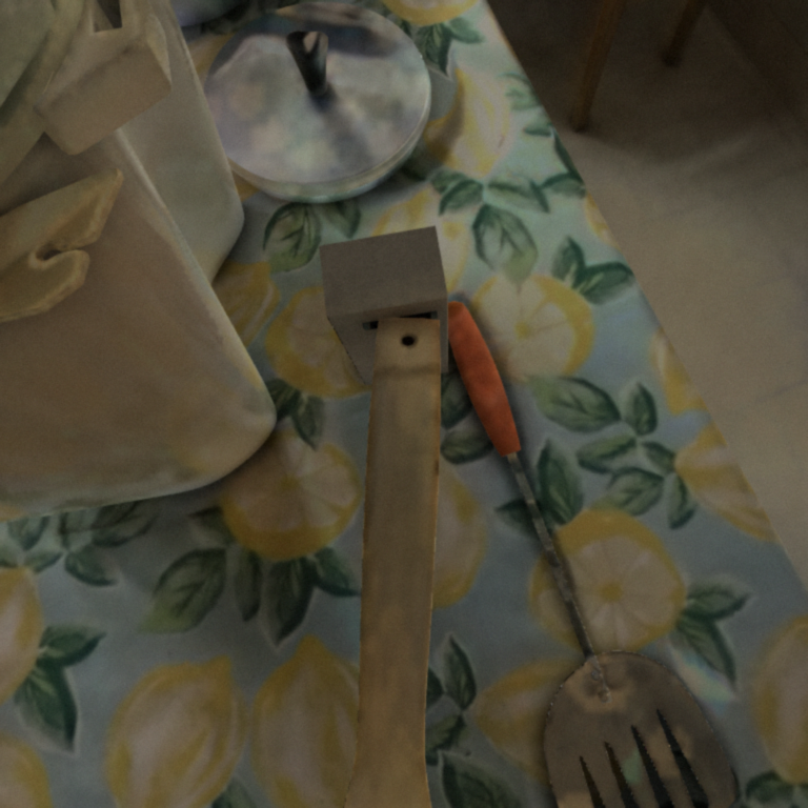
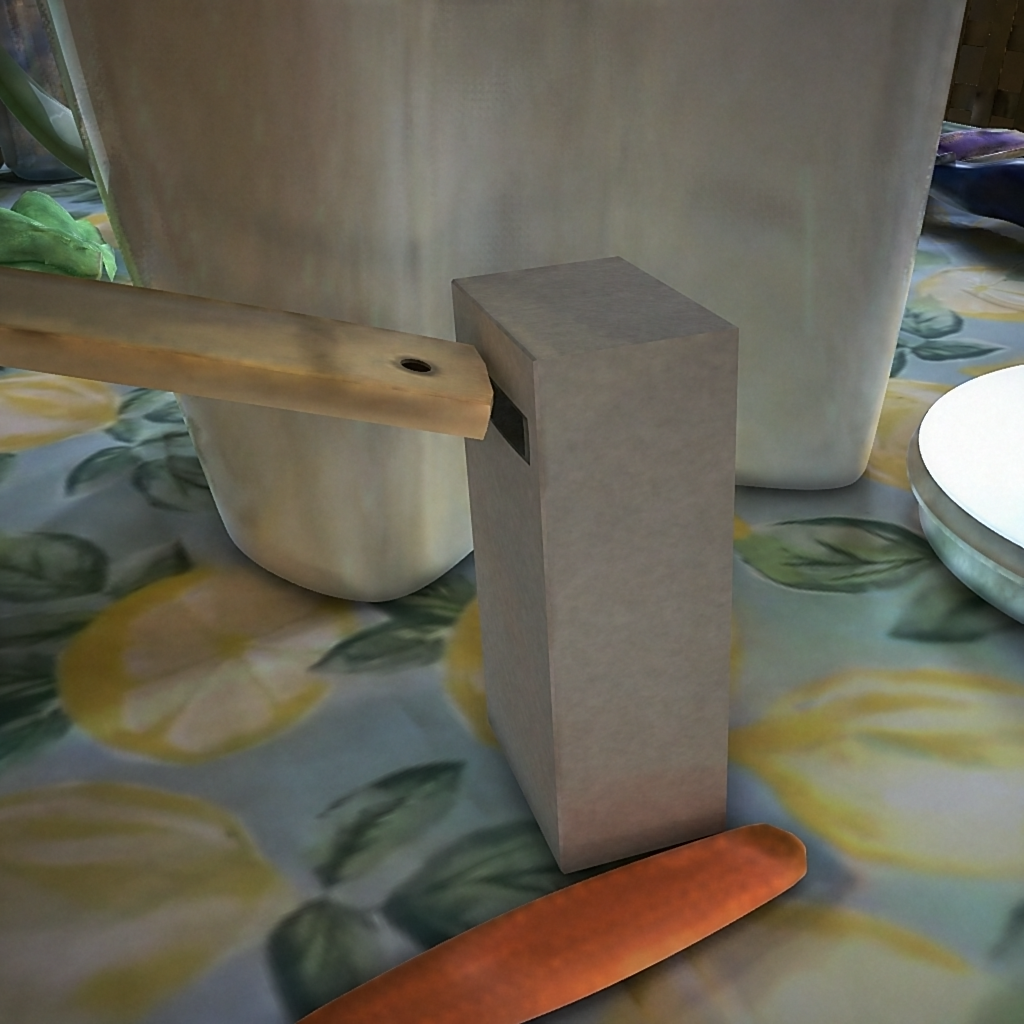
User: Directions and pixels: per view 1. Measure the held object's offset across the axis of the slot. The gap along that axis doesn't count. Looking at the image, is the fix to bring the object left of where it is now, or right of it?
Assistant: The fix is to bring it left.

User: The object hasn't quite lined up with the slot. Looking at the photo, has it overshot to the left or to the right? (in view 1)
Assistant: It has overshot to the right.

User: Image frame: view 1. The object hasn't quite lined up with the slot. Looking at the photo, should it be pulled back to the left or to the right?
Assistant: It should be pulled back to the left.

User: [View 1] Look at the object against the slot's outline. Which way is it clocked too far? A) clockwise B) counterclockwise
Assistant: A

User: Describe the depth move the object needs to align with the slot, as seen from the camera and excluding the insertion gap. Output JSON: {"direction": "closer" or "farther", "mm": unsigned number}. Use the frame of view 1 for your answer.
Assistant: {"direction": "farther", "mm": 5}

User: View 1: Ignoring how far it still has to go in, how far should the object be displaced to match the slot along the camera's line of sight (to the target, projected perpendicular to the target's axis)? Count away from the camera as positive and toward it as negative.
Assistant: +5 mm

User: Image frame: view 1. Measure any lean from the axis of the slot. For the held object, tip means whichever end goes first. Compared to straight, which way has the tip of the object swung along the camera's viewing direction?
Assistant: Away from the camera

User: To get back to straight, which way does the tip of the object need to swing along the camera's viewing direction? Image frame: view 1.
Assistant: Toward the camera

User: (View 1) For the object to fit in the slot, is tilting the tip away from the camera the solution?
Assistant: No

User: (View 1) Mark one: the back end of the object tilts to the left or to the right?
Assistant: left

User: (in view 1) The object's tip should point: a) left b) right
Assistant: a
